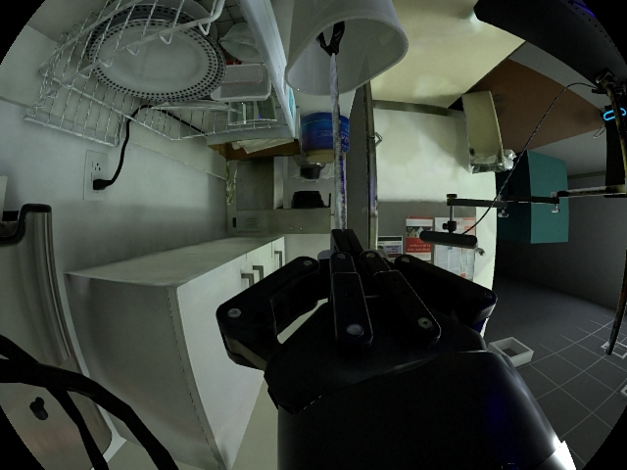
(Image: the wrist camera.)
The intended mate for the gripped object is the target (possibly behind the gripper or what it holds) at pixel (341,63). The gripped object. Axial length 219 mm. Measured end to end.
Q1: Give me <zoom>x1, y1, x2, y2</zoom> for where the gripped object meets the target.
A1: <zoom>280, 0, 530, 250</zoom>
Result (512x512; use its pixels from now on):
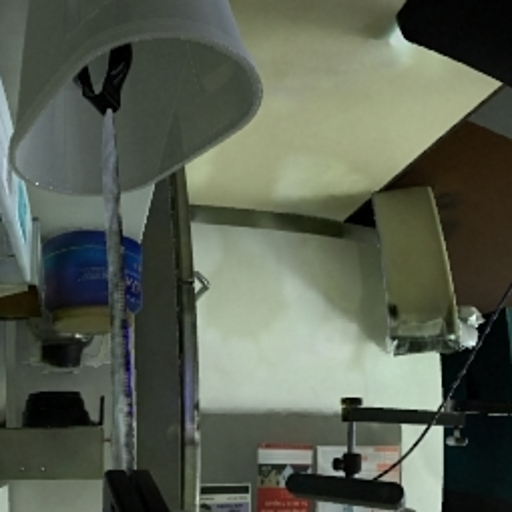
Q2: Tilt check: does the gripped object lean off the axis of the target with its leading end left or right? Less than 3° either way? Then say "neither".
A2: neither
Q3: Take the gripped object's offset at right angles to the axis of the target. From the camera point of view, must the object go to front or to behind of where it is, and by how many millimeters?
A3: To behind, 20.3 mm
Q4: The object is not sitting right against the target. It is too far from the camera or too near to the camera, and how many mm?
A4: Too near to the camera, by 20.3 mm.
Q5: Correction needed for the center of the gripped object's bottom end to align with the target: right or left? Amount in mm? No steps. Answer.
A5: Right, 8.3 mm
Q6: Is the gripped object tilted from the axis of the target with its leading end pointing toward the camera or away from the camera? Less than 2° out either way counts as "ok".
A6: Away
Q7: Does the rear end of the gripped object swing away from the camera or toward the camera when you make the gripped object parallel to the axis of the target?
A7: Away
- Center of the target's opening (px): [124, 131]
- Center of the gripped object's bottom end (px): [107, 111]
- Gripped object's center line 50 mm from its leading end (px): [112, 176]
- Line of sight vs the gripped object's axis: 39°
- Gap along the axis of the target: 0.8 mm
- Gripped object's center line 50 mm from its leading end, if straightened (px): [111, 190]
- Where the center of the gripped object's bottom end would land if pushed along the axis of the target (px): [107, 110]
